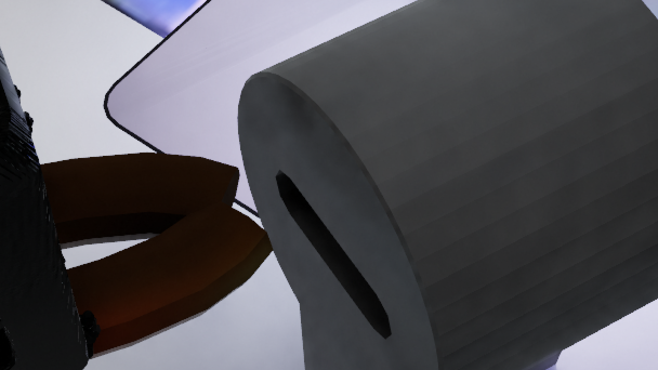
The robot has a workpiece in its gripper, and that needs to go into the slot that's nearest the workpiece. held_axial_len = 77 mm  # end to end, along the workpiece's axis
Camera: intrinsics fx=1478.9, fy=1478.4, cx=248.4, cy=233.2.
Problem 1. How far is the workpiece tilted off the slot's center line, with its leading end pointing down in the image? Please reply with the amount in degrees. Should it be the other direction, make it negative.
11.6
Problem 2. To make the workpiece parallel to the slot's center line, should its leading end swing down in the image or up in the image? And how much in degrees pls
Up, 11.6°
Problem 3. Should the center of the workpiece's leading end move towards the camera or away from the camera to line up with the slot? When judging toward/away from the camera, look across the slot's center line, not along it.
Away
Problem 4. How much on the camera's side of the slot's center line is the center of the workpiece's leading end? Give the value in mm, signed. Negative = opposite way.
12.7
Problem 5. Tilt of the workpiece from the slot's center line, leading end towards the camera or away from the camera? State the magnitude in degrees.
Towards, 1.0°
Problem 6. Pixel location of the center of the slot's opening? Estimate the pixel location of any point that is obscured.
[331, 252]
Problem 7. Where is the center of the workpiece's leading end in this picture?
[256, 211]
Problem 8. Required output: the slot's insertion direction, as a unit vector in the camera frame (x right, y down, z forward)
[0.87, -0.42, 0.27]
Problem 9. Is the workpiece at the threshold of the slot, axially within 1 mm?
No
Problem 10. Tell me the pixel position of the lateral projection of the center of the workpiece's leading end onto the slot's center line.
[268, 283]
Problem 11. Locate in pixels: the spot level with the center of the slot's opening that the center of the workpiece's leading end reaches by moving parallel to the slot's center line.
[322, 179]
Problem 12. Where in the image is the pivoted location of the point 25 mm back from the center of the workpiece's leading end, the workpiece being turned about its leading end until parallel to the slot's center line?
[117, 278]
